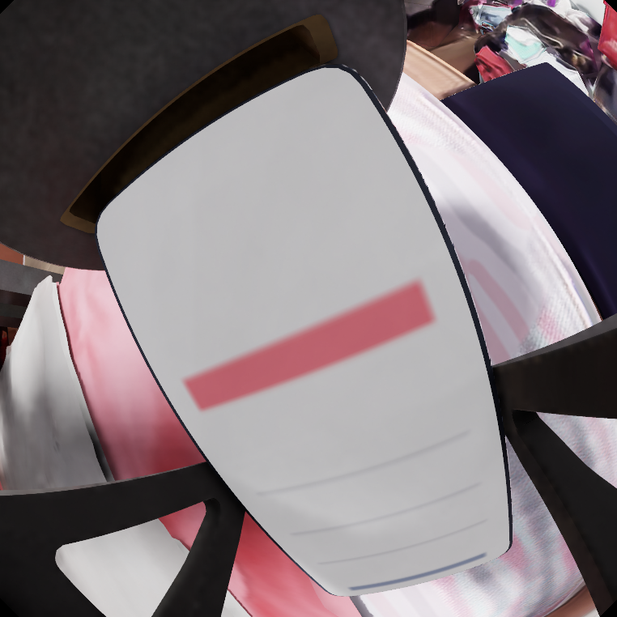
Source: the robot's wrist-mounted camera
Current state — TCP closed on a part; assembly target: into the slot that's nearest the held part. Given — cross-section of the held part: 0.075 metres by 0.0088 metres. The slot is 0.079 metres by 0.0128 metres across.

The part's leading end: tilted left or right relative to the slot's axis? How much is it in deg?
Left, 7 deg
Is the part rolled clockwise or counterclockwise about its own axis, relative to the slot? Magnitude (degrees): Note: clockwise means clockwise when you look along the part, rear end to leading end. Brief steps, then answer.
Across its leading end, its midline runs from (104, 212) to (332, 65)
Matched to the slot, that would run from (106, 212) to (332, 64)
So it's rolled about 1° clockwise
Answer: Clockwise, 1 deg
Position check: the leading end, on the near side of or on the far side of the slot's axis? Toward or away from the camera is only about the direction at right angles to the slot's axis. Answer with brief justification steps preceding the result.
Leading end at (199, 136), slot at (174, 128)
Gap along the axis ≈ 7.5 mm
Pushed straight in, it lands at (194, 120)
Its miss has a component of 2.7 px to the near side
Scale that way ≈ 3.13 px/mm
Offset = 2.7 / 3.13 = 0.9 mm
Answer: Near side
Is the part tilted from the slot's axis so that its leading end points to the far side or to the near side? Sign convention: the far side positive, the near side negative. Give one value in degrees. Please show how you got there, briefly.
If it were straight, the part would be seen about 37° from end-on
It's seen about 57° from end-on
Its rear end leans 57 - 37 = 20° to the far side, so its leading end points to the near side
Answer: -20
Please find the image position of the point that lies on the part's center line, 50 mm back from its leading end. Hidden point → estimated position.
(291, 334)
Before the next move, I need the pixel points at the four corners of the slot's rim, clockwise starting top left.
(66, 212), (305, 21), (322, 61), (99, 225)
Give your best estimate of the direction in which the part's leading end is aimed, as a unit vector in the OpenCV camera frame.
[-0.43, -0.90, -0.11]
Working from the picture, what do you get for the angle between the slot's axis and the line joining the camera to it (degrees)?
34 deg
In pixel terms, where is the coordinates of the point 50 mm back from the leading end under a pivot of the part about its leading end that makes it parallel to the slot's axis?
(270, 342)
